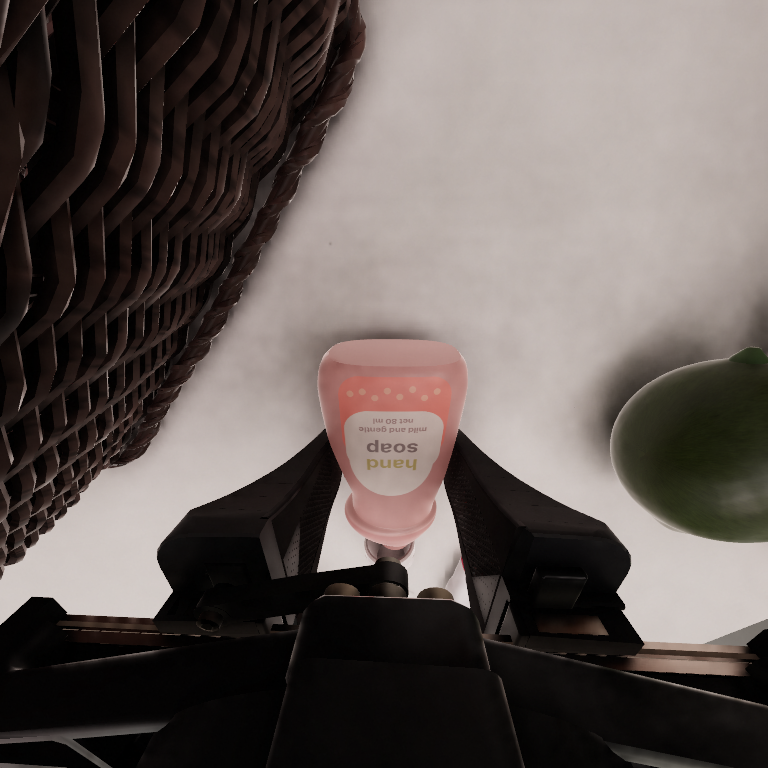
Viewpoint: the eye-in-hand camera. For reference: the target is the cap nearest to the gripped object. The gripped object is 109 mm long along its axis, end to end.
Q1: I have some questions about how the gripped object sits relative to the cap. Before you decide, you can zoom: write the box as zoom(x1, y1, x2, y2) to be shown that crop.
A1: zoom(280, 420, 460, 600)
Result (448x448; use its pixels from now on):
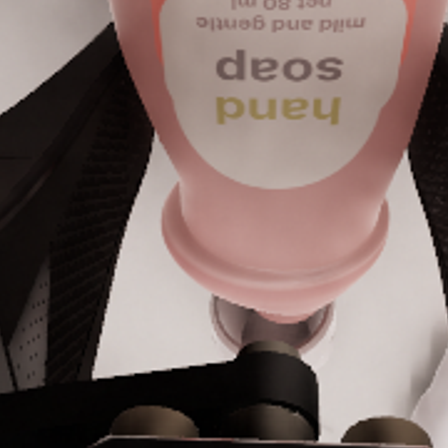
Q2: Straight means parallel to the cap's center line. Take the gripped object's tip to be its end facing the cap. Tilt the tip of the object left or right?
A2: Right
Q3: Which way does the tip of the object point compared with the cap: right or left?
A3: Left
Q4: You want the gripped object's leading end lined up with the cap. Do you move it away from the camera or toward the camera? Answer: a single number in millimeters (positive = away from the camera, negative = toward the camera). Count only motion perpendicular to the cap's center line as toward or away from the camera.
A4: -1.4
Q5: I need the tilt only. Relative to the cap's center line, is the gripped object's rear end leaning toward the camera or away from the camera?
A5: Toward
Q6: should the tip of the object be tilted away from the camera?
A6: no
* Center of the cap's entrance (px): (271, 297)
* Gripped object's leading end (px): (284, 279)
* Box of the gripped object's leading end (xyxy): [242, 239, 326, 323]
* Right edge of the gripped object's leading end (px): (326, 276)
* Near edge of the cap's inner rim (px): (276, 351)
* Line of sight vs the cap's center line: 39.0°
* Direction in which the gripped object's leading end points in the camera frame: [-0.01, 0.87, 0.48]
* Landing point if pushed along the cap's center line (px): (285, 290)
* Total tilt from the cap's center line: 10.9°
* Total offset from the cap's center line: 3.6 mm
